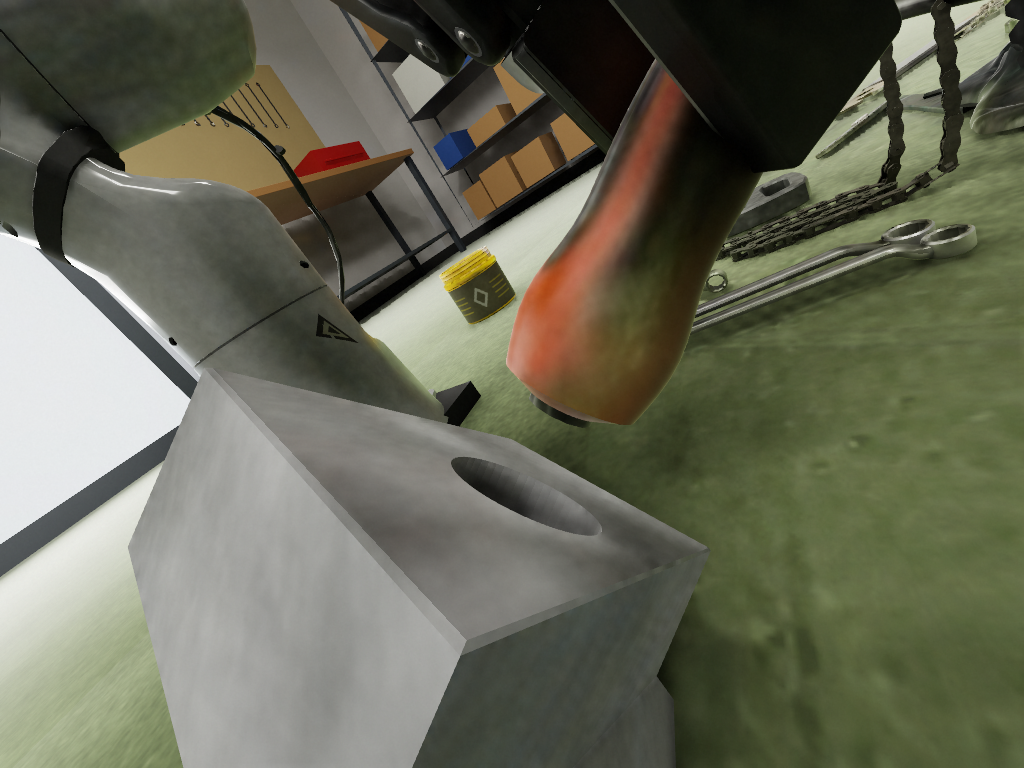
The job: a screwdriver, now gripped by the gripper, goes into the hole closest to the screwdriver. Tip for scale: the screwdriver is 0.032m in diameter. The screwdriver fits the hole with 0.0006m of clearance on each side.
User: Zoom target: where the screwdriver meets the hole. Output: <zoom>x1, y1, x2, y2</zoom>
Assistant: <zoom>400, 80, 980, 660</zoom>
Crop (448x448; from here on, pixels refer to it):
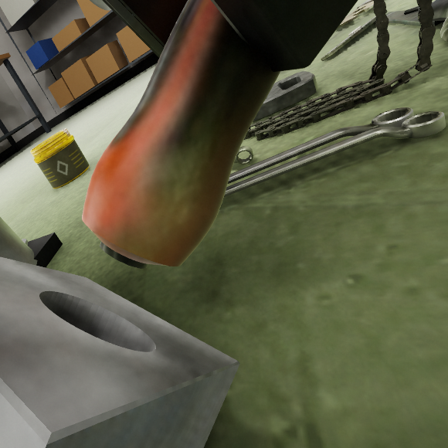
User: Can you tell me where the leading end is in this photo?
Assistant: (123, 255)
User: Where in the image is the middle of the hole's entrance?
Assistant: (97, 318)
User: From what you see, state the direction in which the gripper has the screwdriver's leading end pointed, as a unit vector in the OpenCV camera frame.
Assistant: [-0.40, 0.89, 0.24]
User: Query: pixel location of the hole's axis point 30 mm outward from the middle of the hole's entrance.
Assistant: (141, 215)
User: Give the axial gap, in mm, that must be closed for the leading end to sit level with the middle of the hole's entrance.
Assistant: 18 mm
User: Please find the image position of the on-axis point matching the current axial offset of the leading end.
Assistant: (124, 255)
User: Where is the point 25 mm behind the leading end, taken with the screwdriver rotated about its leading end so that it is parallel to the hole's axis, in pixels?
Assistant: (160, 169)
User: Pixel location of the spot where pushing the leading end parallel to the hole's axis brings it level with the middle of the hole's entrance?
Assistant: (96, 317)
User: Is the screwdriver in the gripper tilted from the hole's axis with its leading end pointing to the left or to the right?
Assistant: left
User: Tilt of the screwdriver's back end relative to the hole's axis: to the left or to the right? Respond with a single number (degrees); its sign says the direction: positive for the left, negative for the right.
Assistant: -3
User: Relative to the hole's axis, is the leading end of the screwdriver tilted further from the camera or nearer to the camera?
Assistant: further
